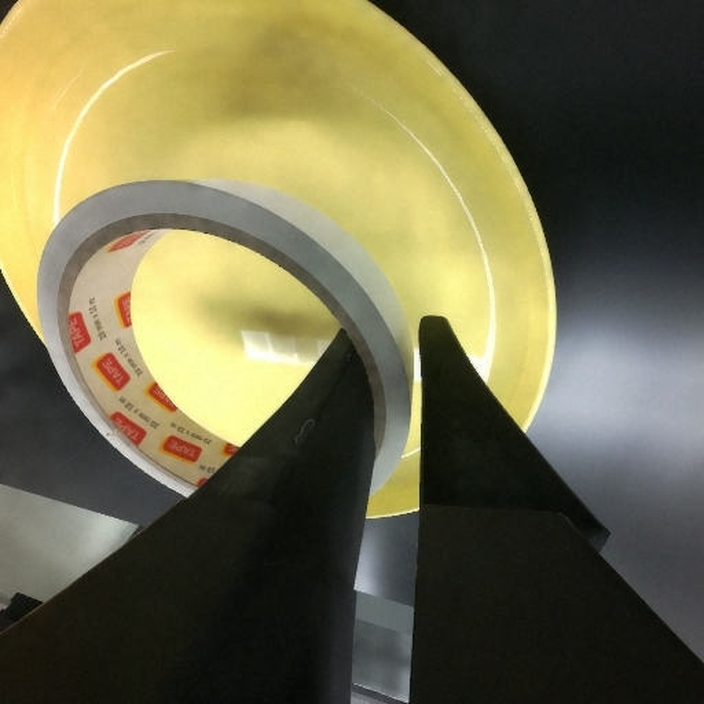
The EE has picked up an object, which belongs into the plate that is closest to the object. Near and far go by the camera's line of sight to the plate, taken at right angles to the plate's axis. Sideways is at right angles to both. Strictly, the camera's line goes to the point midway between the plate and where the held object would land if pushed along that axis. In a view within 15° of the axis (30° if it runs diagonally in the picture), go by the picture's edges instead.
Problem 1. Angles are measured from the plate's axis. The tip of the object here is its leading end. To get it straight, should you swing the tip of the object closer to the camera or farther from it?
closer
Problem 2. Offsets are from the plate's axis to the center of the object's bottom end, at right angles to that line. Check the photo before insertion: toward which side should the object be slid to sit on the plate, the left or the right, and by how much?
The left, 2.4 mm
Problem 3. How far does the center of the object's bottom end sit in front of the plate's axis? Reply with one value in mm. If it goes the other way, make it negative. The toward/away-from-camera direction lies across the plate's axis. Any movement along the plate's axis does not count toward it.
14.8
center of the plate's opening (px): (242, 363)
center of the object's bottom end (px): (252, 363)
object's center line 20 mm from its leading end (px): (212, 406)
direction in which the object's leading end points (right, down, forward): [0.21, -0.48, 0.85]
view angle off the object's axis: 42°
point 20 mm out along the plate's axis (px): (206, 403)
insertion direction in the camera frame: [0.25, -0.56, 0.79]
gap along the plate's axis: 10.3 mm
